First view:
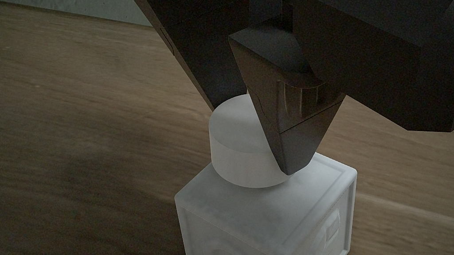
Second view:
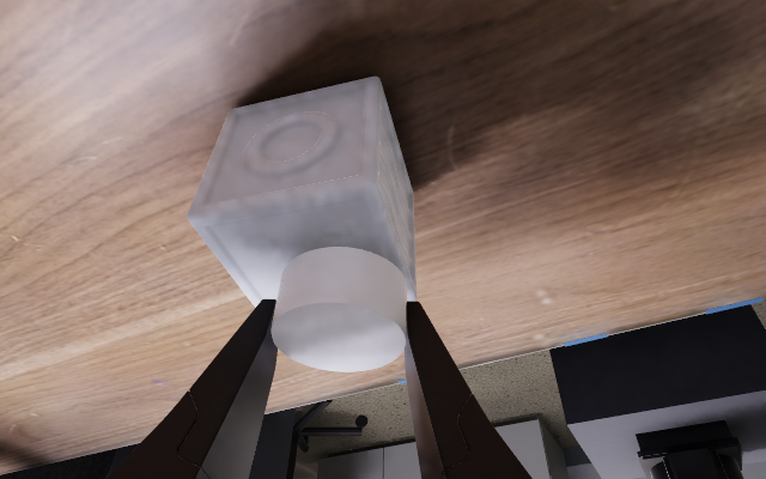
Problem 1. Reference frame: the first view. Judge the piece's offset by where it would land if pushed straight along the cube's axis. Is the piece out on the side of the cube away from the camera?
Yes

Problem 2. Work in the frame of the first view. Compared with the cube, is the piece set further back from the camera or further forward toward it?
Further back

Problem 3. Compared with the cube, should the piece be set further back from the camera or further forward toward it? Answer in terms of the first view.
Further forward

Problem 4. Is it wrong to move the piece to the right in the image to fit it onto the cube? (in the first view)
No

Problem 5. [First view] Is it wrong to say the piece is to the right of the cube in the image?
Yes
